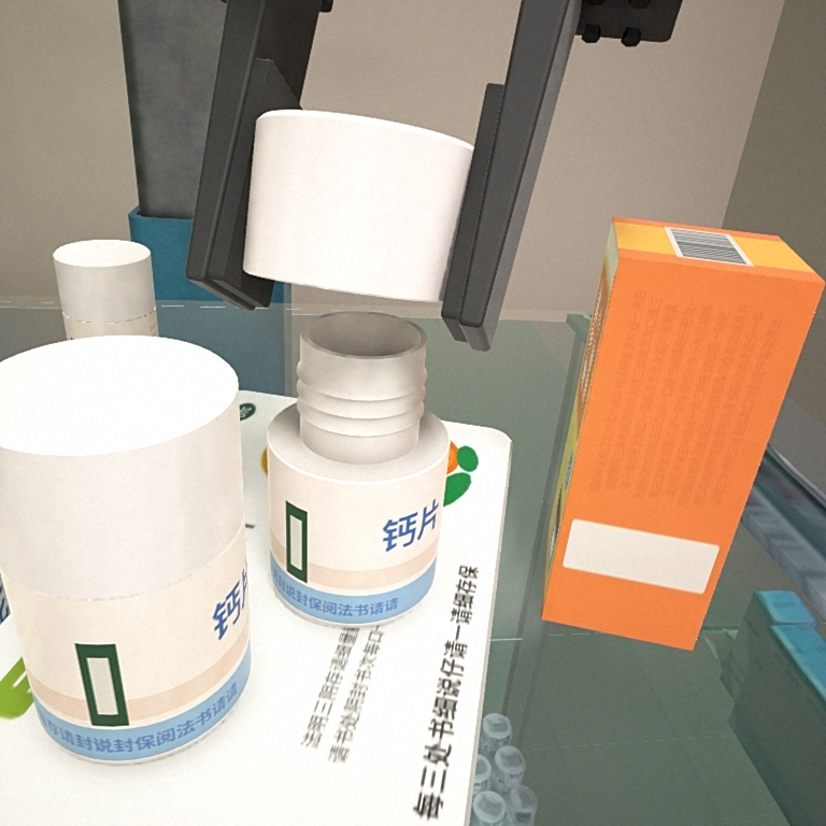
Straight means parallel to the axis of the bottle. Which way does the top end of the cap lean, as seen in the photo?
Right
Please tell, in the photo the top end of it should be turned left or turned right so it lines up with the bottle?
left
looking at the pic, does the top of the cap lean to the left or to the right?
right
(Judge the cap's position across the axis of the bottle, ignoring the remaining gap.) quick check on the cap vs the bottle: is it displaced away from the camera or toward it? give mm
toward the camera, 7.7 mm
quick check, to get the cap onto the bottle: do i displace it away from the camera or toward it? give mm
away from the camera, 7.7 mm
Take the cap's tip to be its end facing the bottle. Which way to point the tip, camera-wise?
Away from the camera.
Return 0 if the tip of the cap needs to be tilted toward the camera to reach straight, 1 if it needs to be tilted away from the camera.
1
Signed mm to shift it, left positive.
-2.6 mm
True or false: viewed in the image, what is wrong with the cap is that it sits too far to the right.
False
